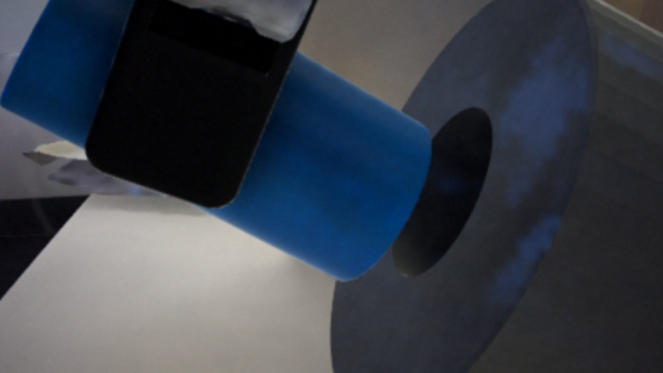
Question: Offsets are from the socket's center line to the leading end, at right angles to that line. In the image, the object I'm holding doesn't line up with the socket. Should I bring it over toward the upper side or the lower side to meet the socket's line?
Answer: upper
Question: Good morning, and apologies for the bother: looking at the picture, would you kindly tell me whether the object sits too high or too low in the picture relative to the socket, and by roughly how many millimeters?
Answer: Too low, by 6.1 mm
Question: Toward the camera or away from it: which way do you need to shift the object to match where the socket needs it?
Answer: Away
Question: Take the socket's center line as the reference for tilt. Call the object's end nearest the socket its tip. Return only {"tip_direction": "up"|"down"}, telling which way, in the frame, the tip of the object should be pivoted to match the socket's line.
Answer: {"tip_direction": "up"}
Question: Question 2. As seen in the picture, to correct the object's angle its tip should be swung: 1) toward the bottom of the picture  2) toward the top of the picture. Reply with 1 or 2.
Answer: 2
